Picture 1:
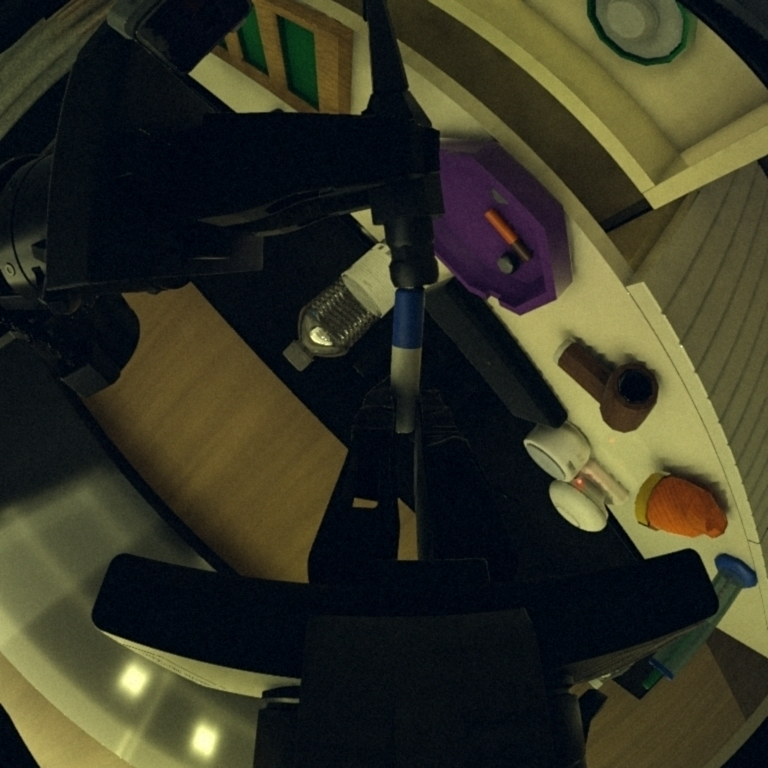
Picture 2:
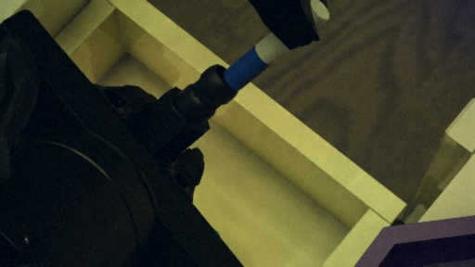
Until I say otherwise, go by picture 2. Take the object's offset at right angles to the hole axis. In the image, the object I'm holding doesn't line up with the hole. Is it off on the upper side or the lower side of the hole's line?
lower
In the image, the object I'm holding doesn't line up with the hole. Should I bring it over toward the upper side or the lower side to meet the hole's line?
upper
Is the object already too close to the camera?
Yes
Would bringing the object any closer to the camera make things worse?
Yes
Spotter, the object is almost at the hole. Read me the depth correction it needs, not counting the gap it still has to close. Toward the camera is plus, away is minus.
-2 mm
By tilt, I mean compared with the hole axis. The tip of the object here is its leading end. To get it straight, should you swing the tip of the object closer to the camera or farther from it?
closer
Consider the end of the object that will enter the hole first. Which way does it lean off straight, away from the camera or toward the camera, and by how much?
Away from the camera, 10°
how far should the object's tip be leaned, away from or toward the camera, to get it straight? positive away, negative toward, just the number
-10°
